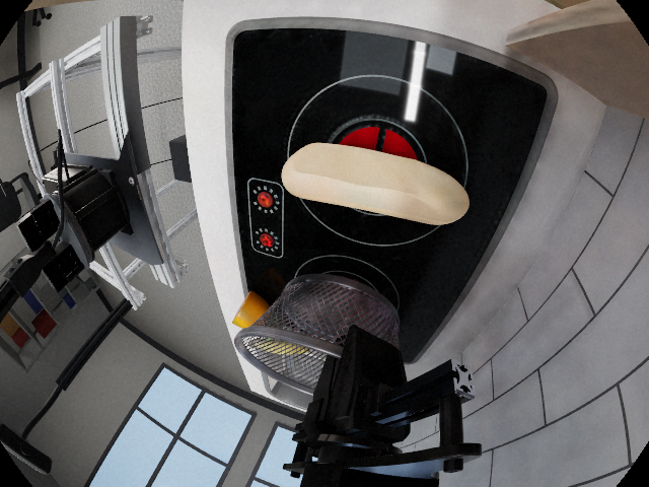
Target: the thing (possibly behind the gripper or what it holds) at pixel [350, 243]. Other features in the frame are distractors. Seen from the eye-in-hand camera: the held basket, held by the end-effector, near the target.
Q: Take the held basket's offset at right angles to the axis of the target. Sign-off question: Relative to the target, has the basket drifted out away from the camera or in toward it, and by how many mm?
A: Out away from the camera, 35.8 mm
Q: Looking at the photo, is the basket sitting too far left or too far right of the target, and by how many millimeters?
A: Too far right, 10.0 mm
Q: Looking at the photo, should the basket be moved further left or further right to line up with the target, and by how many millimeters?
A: Further left, 10.0 mm
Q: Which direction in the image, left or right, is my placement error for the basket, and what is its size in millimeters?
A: Right, 10.0 mm
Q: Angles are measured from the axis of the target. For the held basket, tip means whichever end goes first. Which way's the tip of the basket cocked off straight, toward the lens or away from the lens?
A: Toward
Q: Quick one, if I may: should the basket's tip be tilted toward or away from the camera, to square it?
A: Away
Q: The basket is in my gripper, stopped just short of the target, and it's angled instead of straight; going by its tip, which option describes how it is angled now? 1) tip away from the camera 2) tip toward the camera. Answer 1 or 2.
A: 2
